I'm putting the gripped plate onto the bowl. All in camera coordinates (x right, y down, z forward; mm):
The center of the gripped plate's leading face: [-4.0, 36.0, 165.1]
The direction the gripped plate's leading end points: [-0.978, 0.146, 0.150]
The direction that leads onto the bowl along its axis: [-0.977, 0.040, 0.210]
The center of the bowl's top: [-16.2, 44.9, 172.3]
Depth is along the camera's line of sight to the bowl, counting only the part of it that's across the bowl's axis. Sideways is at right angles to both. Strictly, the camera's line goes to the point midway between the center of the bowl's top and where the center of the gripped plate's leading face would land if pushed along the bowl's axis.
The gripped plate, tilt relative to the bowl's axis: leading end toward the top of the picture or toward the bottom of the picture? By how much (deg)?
7° down
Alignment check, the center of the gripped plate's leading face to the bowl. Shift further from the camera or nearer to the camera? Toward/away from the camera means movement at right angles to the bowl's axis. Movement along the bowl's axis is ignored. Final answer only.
further
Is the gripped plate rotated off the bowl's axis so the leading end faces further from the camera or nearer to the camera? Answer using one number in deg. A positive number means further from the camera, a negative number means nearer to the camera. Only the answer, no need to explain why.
-2
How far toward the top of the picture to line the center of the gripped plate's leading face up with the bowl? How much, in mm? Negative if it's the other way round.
-7.1
